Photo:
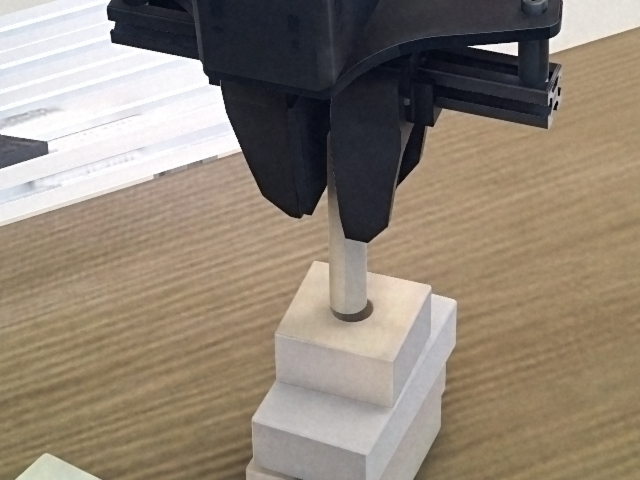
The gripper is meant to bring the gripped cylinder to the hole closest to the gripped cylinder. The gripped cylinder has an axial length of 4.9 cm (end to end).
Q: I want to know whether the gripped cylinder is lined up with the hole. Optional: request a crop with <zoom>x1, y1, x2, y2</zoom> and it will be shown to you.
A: <zoom>280, 230, 410, 360</zoom>
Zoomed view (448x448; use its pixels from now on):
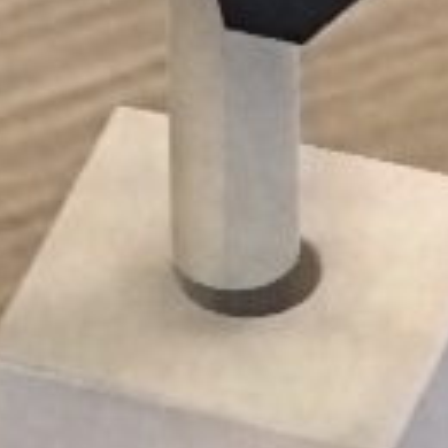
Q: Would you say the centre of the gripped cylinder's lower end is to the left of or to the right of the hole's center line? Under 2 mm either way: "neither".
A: neither
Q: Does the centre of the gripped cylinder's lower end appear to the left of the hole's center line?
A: Yes
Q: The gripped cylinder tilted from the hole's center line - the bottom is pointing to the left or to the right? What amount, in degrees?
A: 0°
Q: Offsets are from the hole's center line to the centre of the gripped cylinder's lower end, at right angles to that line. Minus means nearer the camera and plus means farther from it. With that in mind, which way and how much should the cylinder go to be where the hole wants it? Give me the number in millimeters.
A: +1 mm
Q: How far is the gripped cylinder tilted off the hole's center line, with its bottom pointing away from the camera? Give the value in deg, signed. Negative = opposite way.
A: 0
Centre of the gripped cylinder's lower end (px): [235, 249]
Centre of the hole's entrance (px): [248, 268]
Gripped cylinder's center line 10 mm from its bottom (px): [233, 135]
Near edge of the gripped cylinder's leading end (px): [235, 290]
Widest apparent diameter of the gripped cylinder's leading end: 128 px
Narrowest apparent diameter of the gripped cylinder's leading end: 82 px
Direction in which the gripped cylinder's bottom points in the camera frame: [0.02, 0.79, 0.62]
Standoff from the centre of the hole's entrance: 3 mm
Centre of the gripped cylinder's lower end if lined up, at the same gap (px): [248, 236]
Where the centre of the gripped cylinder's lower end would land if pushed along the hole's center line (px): [235, 281]
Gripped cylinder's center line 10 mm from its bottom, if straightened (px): [234, 135]
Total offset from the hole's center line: 2 mm
